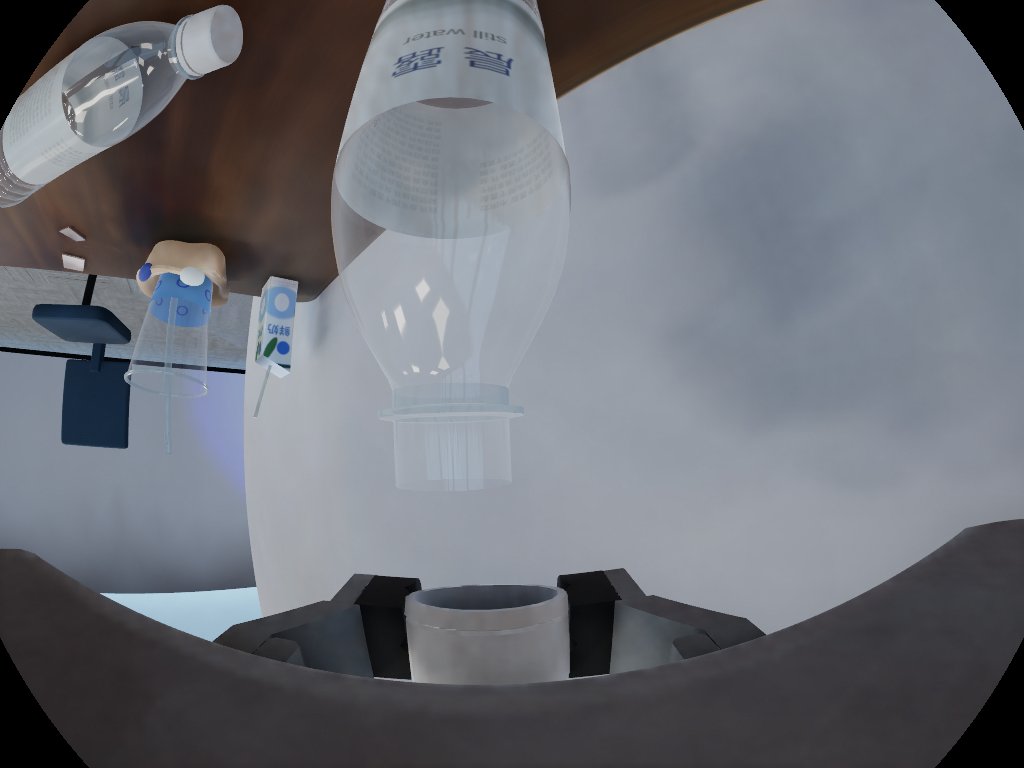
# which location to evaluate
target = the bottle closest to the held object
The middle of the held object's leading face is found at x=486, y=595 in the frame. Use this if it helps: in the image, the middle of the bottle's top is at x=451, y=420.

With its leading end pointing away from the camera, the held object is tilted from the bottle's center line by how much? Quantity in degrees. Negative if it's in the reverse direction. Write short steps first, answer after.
Leading end at x=486, y=595
10 mm back along its center line: x=488, y=643
If it were straight, that would be at x=489, y=639
The difference has a component of 5.0 px closer to the camera
At about 2.33 px/mm, that's 5.0 / 2.33 = 2.1 mm
Its tail end leans asin(2.1 / 10) = 12° that way, so its leading end points farther from the camera
Answer: 12
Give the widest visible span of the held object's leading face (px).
164 px
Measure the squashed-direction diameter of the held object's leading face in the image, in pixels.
28 px
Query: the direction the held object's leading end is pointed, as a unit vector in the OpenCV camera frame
[-0.05, -0.94, 0.35]
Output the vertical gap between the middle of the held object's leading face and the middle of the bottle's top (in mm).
35.2 mm
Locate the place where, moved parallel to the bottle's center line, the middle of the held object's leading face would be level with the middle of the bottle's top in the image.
x=476, y=414
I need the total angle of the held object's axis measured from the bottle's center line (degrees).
12 degrees
